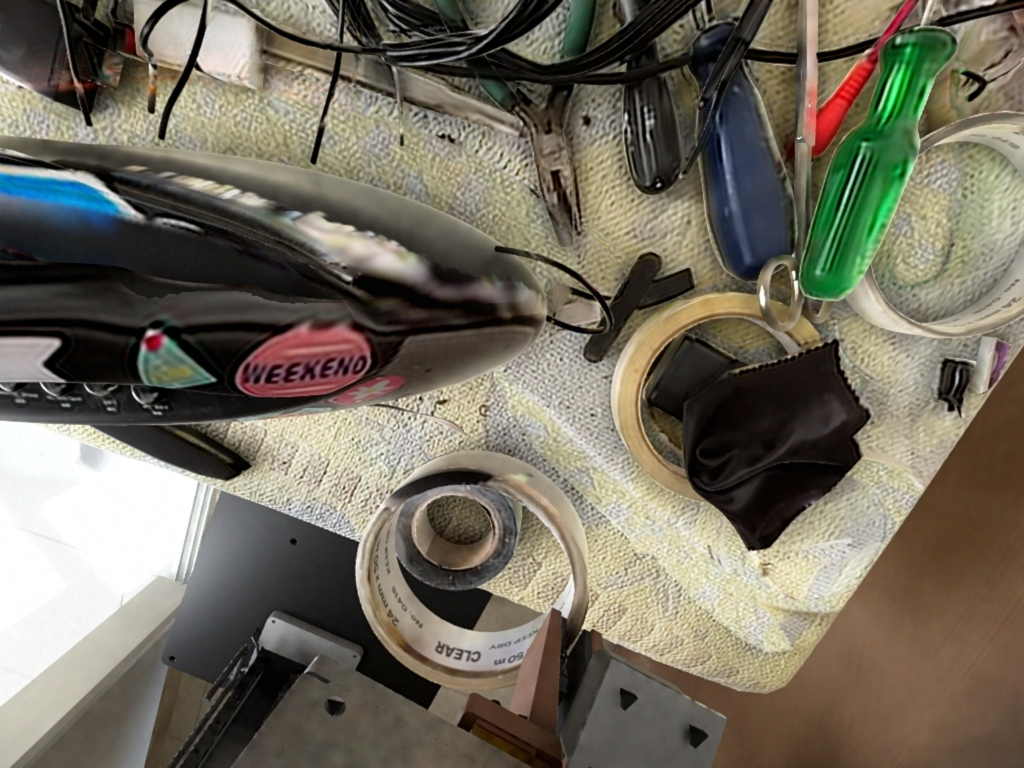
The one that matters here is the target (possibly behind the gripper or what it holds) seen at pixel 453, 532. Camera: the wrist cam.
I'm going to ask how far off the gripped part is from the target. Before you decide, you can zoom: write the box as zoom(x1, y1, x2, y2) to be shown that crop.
zoom(240, 320, 600, 680)
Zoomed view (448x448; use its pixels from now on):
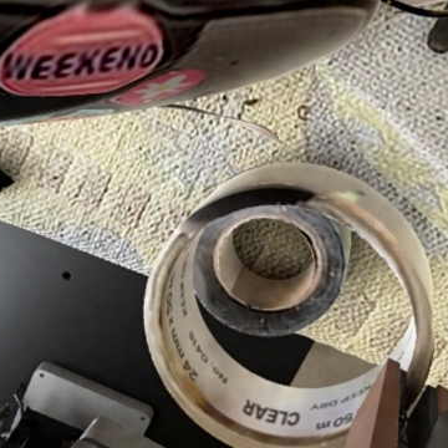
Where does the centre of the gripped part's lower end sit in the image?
[301, 284]
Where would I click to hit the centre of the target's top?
[266, 264]
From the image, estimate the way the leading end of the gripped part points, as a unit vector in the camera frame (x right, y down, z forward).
[0.12, -0.14, 0.98]
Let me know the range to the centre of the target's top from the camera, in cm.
26.1 cm
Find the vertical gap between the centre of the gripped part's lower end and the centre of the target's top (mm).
31 mm
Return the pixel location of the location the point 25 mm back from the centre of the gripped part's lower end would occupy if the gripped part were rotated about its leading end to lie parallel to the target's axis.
[293, 329]
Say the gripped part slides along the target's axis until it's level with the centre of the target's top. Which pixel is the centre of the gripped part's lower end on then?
[309, 241]
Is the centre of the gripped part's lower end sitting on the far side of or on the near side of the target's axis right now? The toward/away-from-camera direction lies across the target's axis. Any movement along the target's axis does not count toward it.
near side
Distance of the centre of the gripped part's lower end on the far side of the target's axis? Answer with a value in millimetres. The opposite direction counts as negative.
-15
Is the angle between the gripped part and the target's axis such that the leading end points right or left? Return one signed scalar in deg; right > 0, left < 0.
6
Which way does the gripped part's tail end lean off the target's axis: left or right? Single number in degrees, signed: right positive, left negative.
-6
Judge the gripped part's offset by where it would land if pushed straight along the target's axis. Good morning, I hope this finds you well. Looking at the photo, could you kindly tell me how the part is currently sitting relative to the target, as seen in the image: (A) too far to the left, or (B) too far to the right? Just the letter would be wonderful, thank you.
B
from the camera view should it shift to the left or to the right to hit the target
to the left
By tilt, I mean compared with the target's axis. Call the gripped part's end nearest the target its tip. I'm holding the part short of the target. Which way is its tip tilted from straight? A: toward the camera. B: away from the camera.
B
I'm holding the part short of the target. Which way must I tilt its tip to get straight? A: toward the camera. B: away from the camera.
A
